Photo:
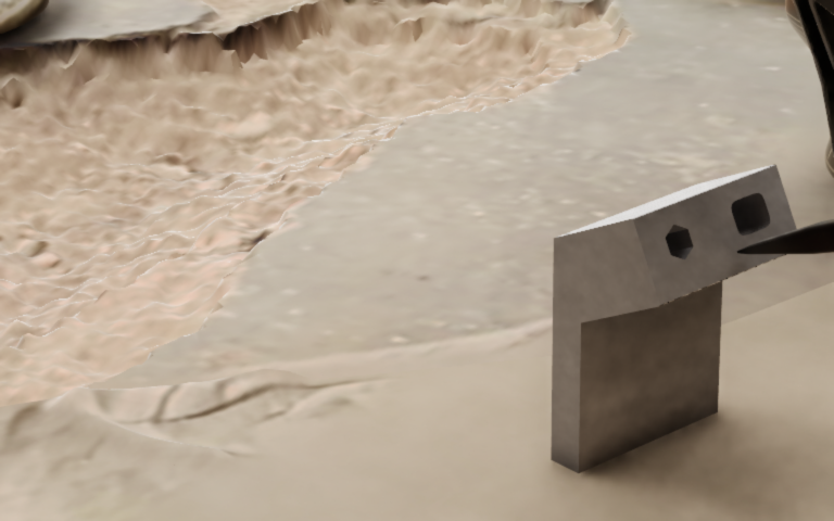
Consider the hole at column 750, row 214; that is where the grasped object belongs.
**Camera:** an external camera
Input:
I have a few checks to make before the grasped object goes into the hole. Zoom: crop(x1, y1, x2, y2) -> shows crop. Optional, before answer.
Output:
crop(664, 160, 834, 330)
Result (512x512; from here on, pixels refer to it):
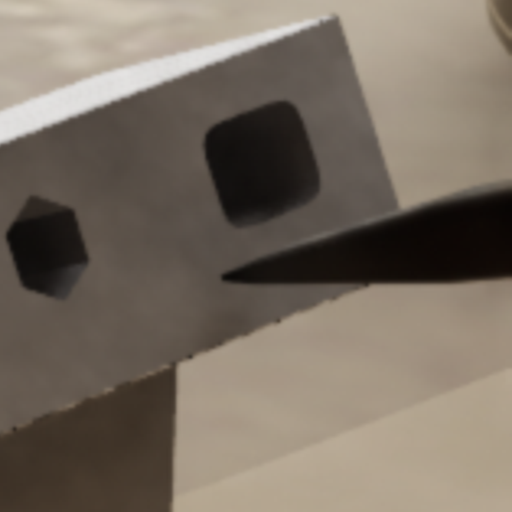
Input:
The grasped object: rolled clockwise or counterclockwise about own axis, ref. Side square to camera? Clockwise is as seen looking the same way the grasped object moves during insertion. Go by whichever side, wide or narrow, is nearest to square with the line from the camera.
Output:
counterclockwise
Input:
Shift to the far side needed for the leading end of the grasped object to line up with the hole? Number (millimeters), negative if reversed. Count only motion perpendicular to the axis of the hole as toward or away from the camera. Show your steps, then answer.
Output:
Leading end at (247, 267), hole at (262, 164)
Gap along the axis ≈ 1.6 mm
Pushed straight in, it lands at (231, 271)
Its miss has a component of 54.3 px to the near side
Scale that way ≈ 10.38 px/mm
Offset = 54.3 / 10.38 = 5.2 mm
So: 5.2
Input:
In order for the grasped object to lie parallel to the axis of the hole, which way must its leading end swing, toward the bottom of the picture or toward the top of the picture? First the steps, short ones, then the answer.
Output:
Leading end at (247, 267)
20 mm back along its center line: (444, 238)
If it were straight, that would be at (443, 223)
The difference has a component of 14.2 px toward the bottom of the picture
At about 14.61 px/mm, that's 14.2 / 14.61 = 1.0 mm
Its back end leans asin(1.0 / 20) = 3° that way, so its leading end points toward the top of the picture
So: down
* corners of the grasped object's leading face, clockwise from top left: (217, 271), (271, 248), (276, 264), (222, 287)
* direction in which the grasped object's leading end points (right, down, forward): [-0.59, 0.10, 0.80]
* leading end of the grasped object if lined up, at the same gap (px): (277, 160)
